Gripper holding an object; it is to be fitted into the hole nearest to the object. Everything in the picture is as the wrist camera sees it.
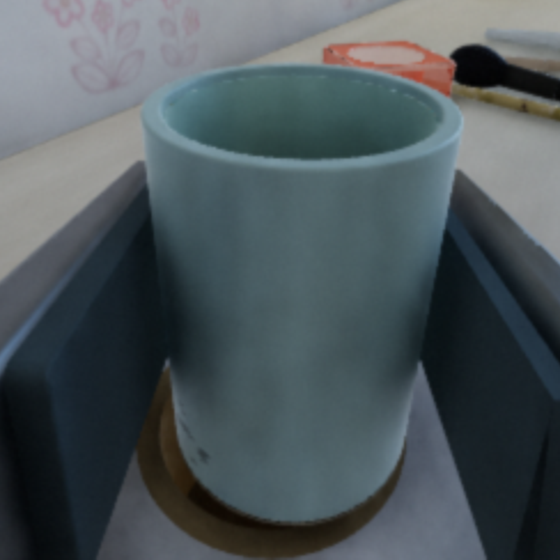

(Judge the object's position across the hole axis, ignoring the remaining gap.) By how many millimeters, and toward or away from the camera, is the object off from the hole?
2 mm toward the camera.
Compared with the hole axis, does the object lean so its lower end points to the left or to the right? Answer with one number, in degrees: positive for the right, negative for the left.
0
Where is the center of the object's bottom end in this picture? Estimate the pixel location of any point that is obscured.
(290,416)
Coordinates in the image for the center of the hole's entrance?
(271,416)
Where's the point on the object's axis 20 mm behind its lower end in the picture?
(293,309)
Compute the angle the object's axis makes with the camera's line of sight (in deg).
39
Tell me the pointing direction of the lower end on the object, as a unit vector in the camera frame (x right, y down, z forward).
[-0.01, 0.88, 0.47]
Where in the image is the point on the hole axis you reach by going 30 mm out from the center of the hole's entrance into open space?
(271,252)
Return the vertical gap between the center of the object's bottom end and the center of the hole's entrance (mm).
3
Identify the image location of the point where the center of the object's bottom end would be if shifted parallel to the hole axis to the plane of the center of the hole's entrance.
(289,428)
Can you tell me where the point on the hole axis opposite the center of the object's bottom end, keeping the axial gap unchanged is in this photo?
(271,404)
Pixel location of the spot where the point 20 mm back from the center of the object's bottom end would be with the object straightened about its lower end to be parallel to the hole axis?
(292,310)
